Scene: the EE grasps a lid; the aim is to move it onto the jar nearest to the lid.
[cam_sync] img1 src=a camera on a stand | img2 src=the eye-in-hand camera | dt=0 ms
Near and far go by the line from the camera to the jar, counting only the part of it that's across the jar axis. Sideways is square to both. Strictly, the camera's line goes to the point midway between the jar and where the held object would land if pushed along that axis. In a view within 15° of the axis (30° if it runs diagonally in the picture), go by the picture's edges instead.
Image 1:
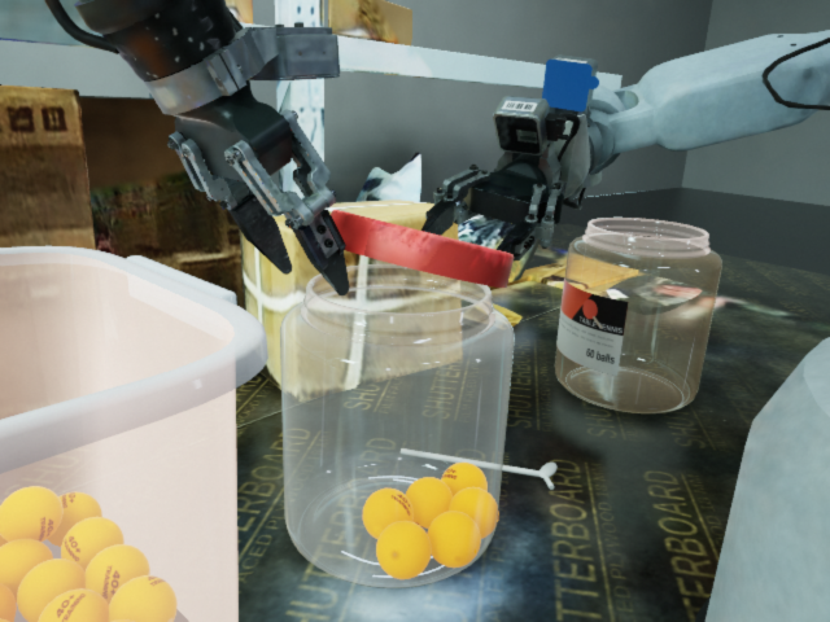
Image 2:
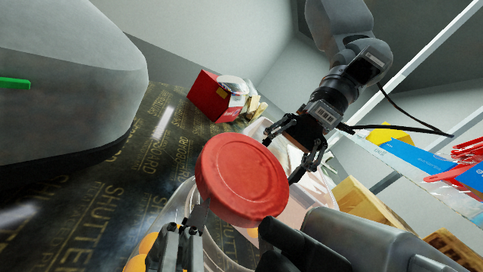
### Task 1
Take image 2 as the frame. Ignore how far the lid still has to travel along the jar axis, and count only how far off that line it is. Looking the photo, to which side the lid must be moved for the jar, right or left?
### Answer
Right
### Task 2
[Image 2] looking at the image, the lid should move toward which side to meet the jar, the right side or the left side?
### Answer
the right side
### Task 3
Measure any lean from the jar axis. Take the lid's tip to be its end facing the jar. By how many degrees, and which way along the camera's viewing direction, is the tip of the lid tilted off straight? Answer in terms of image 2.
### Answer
16° away from the camera
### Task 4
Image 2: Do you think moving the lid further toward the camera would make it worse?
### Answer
No
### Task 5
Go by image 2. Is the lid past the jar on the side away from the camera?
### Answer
Yes
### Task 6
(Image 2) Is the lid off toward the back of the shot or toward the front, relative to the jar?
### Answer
Toward the back
